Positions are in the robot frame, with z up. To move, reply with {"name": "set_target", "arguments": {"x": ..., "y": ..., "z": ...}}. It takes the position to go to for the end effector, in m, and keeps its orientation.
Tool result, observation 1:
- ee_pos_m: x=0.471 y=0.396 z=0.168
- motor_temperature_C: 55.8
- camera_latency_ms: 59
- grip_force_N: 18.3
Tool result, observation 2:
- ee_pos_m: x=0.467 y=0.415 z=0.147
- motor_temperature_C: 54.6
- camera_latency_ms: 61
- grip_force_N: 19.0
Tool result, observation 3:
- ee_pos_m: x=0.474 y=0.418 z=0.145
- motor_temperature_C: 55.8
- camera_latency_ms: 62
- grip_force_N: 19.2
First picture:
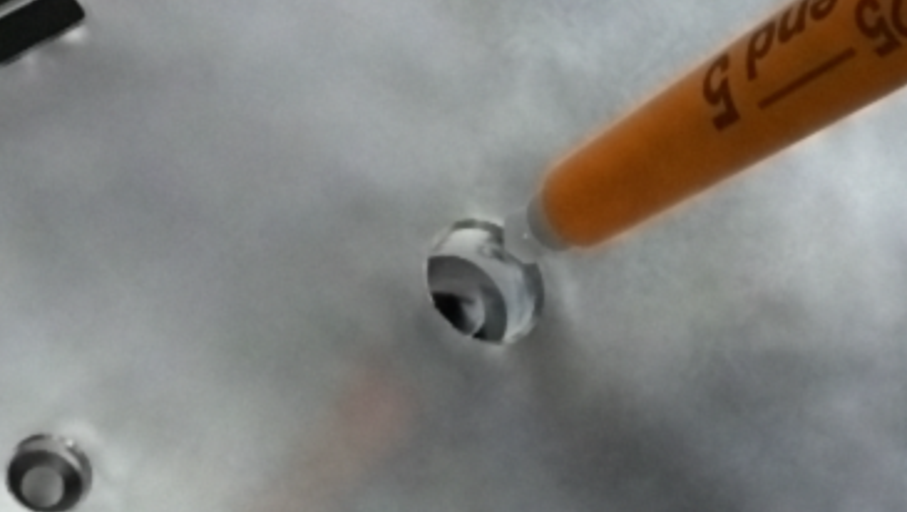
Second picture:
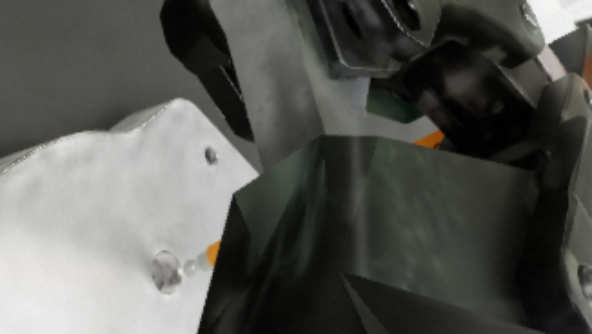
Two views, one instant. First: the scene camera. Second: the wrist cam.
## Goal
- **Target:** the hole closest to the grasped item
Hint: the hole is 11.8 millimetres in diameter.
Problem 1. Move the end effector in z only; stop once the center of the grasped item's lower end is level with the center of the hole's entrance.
{"name": "set_target", "arguments": {"x": 0.474, "y": 0.418, "z": 0.137}}

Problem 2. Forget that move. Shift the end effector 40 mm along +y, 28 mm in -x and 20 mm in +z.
{"name": "set_target", "arguments": {"x": 0.446, "y": 0.458, "z": 0.165}}
